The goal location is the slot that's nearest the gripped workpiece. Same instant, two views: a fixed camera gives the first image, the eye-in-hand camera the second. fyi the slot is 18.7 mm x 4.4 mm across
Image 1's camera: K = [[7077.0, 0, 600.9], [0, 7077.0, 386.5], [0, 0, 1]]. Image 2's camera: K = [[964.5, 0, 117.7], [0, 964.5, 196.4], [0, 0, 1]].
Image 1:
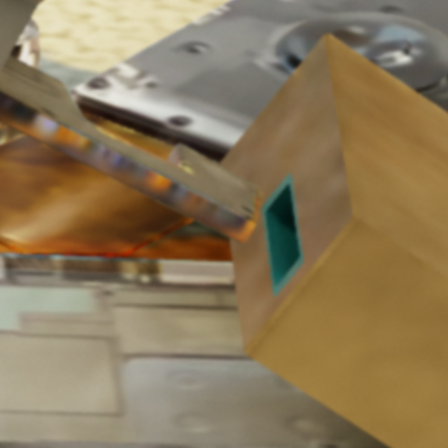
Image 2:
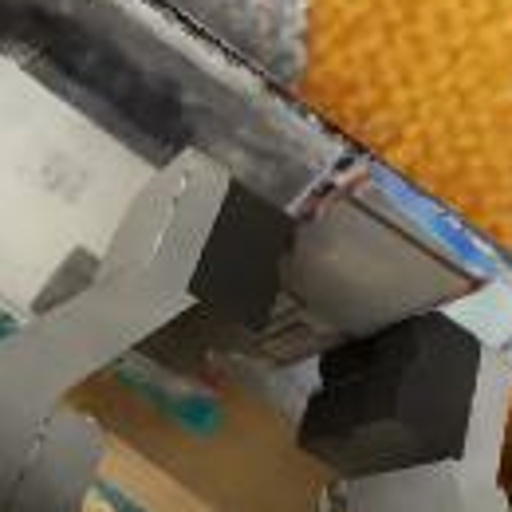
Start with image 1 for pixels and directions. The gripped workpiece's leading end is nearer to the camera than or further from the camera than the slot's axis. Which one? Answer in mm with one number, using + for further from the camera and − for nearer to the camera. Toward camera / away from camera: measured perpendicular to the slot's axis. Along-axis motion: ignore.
-5
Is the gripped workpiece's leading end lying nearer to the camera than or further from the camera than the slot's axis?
Nearer
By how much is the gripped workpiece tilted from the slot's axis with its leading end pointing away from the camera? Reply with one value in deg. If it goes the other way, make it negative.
-7.0
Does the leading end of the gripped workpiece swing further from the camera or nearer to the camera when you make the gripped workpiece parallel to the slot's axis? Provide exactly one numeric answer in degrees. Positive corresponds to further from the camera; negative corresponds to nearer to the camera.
7.0
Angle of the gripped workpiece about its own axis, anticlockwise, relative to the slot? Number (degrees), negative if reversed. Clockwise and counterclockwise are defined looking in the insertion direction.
7.2
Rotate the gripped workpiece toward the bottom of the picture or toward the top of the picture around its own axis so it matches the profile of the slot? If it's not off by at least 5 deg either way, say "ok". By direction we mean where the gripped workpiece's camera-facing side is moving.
Down
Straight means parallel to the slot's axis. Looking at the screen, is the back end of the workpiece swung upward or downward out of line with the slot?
downward
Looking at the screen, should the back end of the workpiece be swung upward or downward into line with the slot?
upward
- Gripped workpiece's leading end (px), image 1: (260, 219)
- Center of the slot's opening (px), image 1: (282, 234)
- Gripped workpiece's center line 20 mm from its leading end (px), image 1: (95, 134)
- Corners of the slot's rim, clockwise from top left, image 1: (289, 182), (300, 257), (275, 287), (265, 211)
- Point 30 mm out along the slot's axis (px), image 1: (57, 87)
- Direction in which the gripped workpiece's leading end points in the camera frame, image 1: [0.86, 0.45, 0.23]
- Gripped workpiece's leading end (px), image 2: (142, 371)
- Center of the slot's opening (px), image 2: (159, 384)
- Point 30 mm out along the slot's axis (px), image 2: (237, 351)
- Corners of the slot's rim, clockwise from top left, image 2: (120, 339), (212, 407), (198, 430), (106, 361)
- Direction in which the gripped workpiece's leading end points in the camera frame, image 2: [-0.44, 0.37, 0.82]
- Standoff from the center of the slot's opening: 4 mm
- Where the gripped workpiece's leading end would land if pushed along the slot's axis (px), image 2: (133, 376)
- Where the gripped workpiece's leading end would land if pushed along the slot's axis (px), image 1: (293, 241)
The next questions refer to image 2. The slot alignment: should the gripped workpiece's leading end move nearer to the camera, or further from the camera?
Further
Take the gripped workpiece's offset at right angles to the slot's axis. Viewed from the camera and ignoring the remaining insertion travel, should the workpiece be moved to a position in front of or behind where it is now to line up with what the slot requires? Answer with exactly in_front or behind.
behind
